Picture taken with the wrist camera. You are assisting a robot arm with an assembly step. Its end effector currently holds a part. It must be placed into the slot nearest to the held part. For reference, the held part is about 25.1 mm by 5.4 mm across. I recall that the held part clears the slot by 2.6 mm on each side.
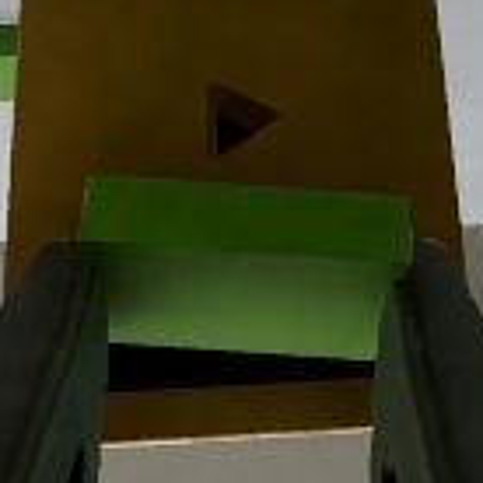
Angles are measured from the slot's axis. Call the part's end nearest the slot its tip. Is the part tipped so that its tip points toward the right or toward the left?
Its tip points toward the left.
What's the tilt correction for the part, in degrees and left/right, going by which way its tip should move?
3.6° right
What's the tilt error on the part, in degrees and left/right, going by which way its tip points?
3.6° left
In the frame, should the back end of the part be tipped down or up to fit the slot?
down
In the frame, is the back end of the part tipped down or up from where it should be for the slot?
up
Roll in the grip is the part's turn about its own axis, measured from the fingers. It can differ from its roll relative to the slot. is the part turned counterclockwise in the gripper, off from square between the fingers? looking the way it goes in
no
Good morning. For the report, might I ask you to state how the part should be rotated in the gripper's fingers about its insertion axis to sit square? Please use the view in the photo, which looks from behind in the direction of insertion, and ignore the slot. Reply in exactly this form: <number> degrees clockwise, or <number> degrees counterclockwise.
2.2 degrees counterclockwise
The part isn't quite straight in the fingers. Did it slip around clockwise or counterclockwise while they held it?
It slipped around clockwise, 2.2 degrees.
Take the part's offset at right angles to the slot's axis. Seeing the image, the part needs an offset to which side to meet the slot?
The left
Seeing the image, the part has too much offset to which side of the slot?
The right
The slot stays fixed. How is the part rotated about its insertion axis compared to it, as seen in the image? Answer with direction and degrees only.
clockwise 6.3 degrees
